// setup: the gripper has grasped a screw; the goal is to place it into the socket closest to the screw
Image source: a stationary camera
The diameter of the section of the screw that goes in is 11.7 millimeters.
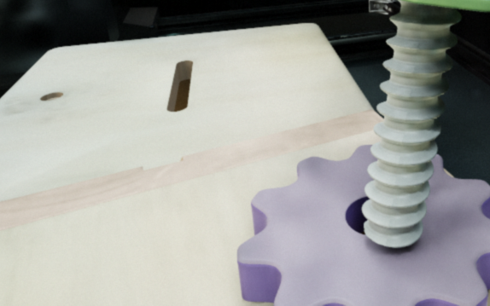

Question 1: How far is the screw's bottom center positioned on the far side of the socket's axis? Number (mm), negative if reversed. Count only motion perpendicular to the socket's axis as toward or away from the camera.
-6.8
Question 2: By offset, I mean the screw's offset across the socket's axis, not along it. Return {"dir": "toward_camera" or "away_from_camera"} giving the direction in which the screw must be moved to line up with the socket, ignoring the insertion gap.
{"dir": "away_from_camera"}
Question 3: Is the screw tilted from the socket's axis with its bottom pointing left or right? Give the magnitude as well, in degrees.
left, 8.6°
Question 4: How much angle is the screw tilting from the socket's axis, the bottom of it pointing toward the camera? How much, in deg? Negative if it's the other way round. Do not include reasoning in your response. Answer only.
4.7
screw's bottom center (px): (392, 232)
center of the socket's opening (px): (375, 214)
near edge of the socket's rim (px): (375, 235)
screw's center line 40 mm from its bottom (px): (426, 23)
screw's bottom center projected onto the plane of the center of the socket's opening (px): (392, 238)
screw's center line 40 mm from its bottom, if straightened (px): (391, 25)
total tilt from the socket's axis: 9.7°
